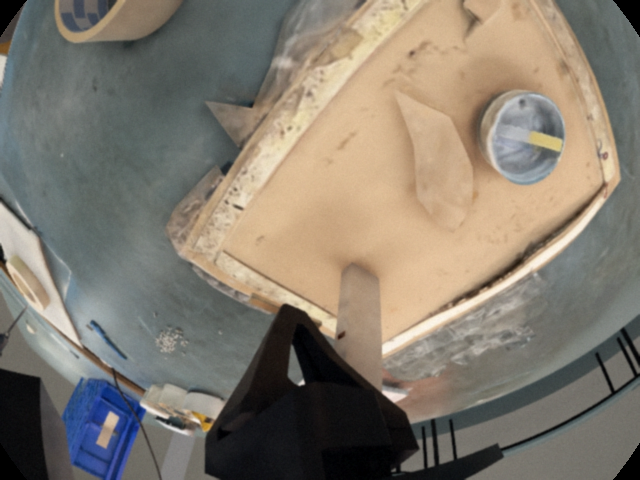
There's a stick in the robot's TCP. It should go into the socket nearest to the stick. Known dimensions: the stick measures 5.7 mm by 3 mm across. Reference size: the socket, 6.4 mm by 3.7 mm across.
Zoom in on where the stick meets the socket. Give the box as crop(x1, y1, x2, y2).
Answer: crop(280, 290, 380, 390)
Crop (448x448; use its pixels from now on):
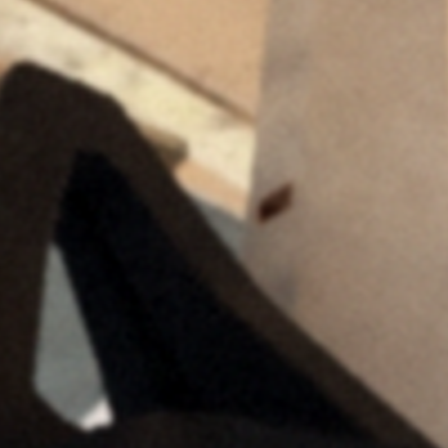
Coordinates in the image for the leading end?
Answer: (177, 160)
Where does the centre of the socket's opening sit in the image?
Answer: (274, 204)
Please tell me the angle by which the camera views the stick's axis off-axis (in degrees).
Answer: 58
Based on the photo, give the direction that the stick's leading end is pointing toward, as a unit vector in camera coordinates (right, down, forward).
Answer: [0.79, 0.46, 0.40]
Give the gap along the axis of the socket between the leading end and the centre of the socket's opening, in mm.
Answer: 15.9
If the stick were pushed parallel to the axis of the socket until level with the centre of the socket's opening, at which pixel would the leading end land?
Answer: (275, 206)
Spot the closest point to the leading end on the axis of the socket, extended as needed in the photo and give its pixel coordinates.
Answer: (176, 157)
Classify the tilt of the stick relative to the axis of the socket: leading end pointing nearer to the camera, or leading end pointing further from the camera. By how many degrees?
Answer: Can't tell exactly from this view: probably between 7° nearer and 22° further. A closer look or another angle would help.
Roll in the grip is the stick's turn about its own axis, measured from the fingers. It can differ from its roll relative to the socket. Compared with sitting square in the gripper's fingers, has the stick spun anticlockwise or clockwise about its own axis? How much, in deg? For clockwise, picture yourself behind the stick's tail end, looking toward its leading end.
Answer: Can't tell exactly from this view: somewhere between 18° clockwise and 29° anticlockwise. A closer look or another angle would help.
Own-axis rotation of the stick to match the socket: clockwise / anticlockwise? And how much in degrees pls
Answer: Hard to tell from this view: somewhere between 21° clockwise and 26° anticlockwise. A closer look or another angle would help.
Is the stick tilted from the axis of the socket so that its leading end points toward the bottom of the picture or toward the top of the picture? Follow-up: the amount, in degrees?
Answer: Can't tell exactly from this view: probably between 15° up and 14° down. I'd look again from closer, or from another side.
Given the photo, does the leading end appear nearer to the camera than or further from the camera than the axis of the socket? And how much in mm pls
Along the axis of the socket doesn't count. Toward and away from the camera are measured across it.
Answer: 0.6 mm nearer
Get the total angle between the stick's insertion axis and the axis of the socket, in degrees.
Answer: 8
